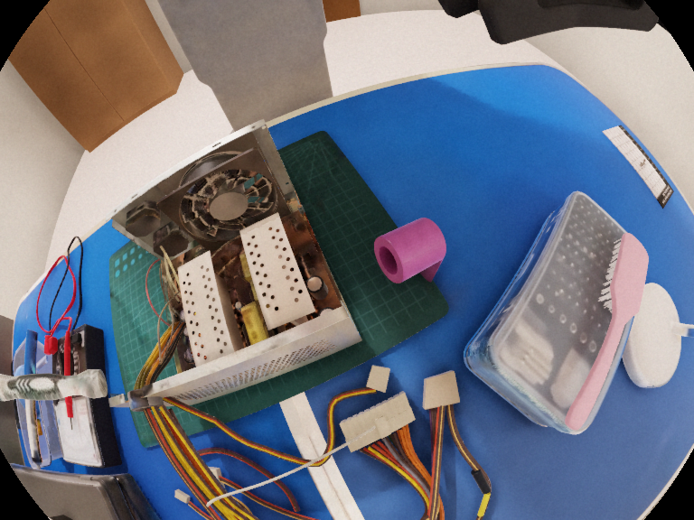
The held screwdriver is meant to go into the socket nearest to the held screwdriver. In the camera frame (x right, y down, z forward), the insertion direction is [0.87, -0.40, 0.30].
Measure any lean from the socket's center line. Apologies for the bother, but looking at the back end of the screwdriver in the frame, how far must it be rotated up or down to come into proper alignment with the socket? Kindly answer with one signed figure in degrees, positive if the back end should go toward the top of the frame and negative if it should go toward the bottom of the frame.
-15°
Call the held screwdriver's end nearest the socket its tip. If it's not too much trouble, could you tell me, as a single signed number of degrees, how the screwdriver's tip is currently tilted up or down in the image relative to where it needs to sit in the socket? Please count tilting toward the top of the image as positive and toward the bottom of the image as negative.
-15°
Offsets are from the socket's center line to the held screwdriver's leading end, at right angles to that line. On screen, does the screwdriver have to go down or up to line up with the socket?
Down
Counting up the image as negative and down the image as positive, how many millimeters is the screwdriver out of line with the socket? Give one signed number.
-4.5 mm
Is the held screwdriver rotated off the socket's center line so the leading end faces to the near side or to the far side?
Far side
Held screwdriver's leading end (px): (103, 382)
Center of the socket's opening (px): (387, 260)
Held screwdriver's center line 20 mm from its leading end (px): (74, 385)
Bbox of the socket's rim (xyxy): [379, 246, 397, 274]
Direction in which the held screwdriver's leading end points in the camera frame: [0.81, -0.08, 0.58]
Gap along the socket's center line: 172.2 mm
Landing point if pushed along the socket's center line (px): (384, 253)
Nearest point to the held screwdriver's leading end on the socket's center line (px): (107, 390)
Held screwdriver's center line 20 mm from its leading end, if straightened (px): (82, 392)
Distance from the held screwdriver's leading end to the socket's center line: 4.5 mm
